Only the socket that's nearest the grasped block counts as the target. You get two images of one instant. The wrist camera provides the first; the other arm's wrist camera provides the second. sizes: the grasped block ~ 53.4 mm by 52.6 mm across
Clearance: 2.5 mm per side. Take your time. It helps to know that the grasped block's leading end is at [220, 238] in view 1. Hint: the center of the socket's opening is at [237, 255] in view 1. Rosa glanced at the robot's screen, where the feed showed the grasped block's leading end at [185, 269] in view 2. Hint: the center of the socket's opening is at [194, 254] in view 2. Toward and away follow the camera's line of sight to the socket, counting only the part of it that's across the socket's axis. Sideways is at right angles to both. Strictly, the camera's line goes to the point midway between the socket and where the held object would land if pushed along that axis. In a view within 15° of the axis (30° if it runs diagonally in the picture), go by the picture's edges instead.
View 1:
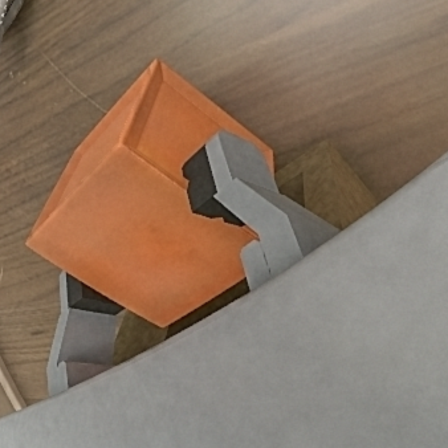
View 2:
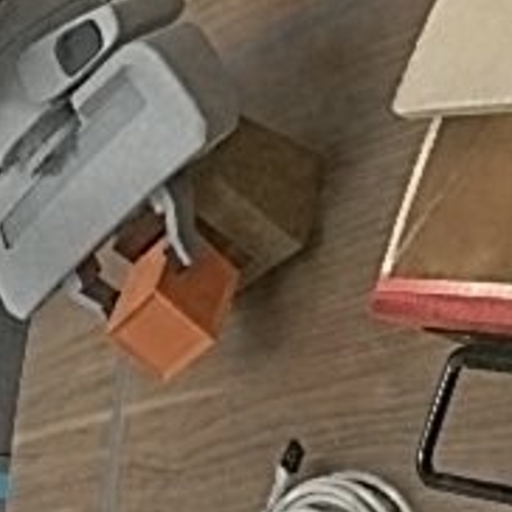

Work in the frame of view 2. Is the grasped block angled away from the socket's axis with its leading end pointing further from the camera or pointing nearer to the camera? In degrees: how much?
9° further

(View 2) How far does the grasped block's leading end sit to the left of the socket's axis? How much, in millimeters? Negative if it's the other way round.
2.4

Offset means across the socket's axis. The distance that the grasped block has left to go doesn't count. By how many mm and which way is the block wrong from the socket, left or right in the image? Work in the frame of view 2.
2.4 mm left

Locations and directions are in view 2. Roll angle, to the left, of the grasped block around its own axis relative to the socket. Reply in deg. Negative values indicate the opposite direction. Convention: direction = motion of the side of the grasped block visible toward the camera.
-1

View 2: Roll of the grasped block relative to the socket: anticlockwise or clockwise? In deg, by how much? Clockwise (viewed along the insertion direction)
1° clockwise
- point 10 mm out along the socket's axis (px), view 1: [219, 238]
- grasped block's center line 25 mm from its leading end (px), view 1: [163, 199]
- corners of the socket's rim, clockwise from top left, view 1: [191, 240], [302, 171], [308, 276], [163, 343]
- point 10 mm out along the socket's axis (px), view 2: [189, 268]
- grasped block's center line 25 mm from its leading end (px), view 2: [173, 300]
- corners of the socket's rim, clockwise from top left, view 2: [136, 251], [188, 207], [254, 258], [200, 297]
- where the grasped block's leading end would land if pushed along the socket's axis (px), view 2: [190, 254]
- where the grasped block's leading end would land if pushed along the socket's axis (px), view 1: [240, 257]
